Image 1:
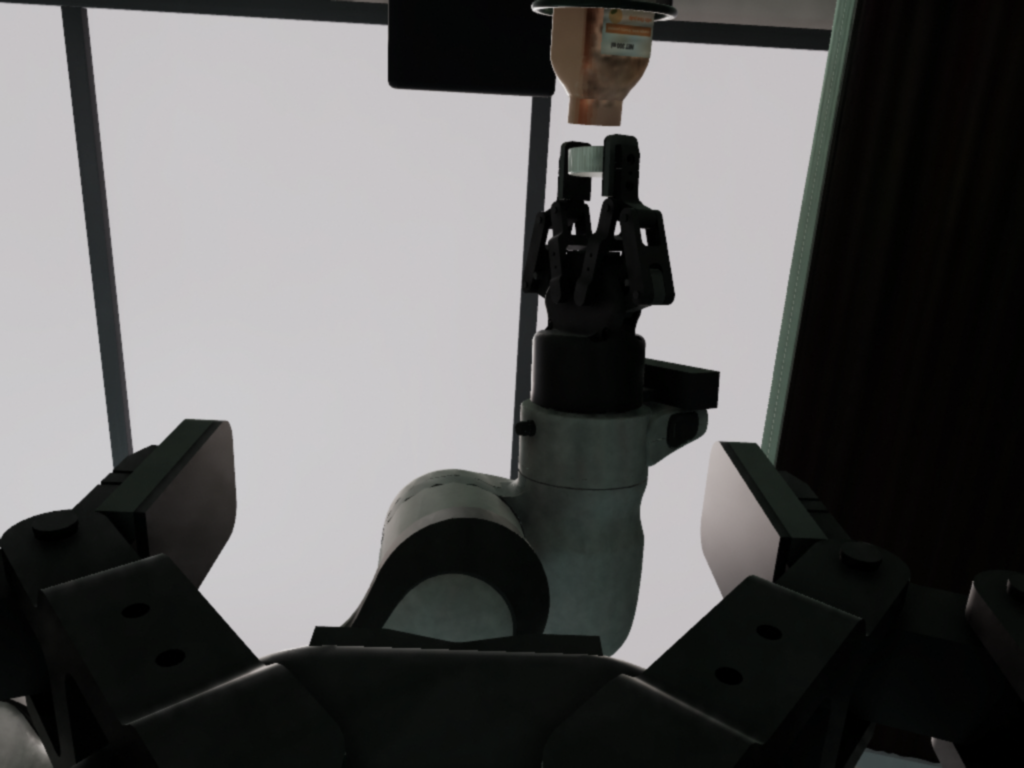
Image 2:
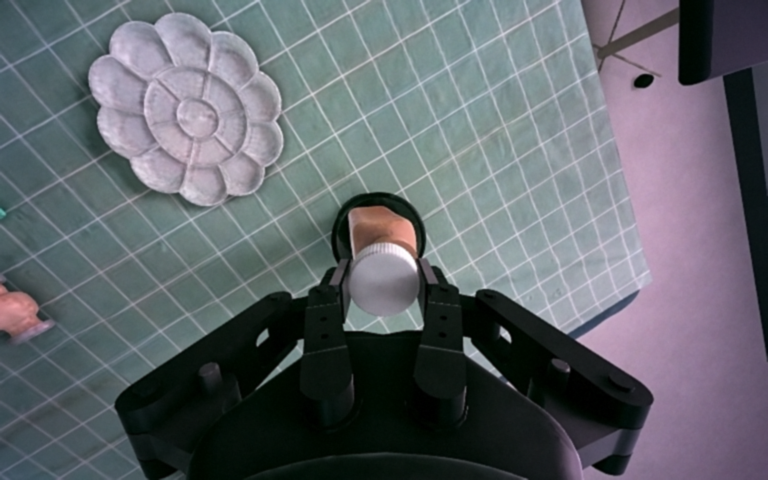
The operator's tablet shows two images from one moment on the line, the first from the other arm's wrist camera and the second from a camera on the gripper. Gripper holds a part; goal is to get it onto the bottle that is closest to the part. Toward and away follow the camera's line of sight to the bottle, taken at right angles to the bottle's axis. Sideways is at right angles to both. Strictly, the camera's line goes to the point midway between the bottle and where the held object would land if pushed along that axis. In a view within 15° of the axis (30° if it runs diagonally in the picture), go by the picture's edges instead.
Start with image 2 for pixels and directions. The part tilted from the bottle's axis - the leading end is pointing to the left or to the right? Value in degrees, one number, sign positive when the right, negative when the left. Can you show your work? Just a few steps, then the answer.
Leading end at (383, 274)
10 mm back along its center line: (383, 281)
If it were straight, that would be at (386, 280)
The difference has a component of 3.1 px to the left
At about 1.74 px/mm, that's 3.1 / 1.74 = 1.8 mm
Its back end leans asin(1.8 / 10) = 10° that way, so its leading end points to the right
Answer: 10

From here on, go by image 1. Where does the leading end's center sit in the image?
(600, 149)

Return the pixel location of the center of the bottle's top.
(593, 124)

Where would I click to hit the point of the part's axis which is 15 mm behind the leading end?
(599, 173)

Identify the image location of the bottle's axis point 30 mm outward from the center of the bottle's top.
(589, 172)

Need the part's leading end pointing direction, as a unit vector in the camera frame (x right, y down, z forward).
[0.02, -0.99, -0.16]

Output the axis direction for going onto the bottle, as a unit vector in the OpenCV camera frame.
[0.05, -0.94, -0.33]

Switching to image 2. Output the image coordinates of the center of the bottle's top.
(394, 265)

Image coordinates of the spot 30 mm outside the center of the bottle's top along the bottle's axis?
(404, 281)

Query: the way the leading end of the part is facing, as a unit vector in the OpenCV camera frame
[0.00, -0.29, 0.96]

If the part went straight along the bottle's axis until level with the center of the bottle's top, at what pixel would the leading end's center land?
(380, 266)

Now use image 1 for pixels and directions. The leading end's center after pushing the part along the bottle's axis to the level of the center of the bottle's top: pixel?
(602, 125)
